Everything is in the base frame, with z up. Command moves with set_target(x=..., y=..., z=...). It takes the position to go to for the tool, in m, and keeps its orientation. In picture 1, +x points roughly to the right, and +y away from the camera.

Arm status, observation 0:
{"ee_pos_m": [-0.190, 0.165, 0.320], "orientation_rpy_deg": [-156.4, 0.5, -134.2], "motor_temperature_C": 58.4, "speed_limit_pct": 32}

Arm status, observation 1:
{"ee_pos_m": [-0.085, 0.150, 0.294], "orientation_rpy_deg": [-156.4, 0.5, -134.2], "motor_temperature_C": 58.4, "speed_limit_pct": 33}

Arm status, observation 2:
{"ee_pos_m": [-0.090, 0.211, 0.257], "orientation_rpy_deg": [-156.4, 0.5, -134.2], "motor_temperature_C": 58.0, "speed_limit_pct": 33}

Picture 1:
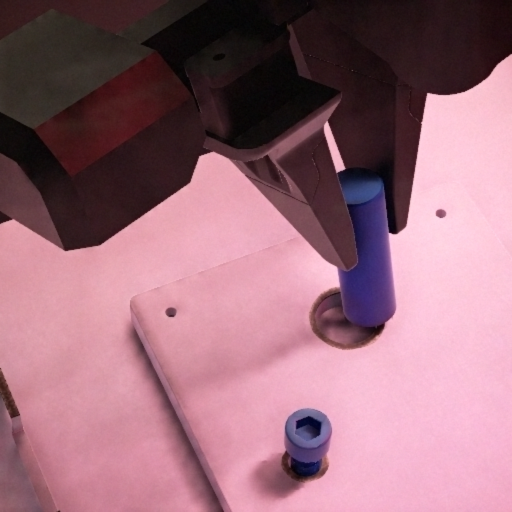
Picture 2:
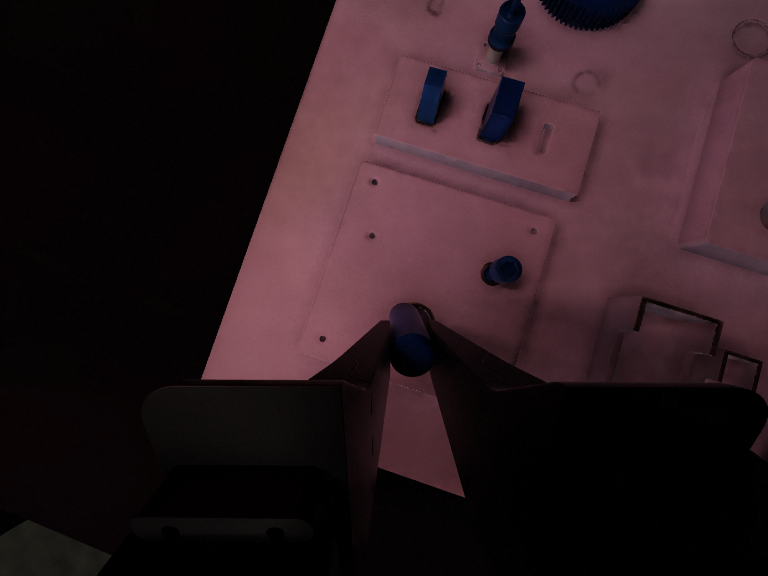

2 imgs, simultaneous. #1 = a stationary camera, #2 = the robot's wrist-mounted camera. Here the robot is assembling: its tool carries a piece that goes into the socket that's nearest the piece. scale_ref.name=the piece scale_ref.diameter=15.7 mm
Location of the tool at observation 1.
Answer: [-0.085, 0.150, 0.294]
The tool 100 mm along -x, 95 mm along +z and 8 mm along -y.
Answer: set_target(x=-0.190, y=0.203, z=0.352)
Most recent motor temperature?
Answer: 58.0 C
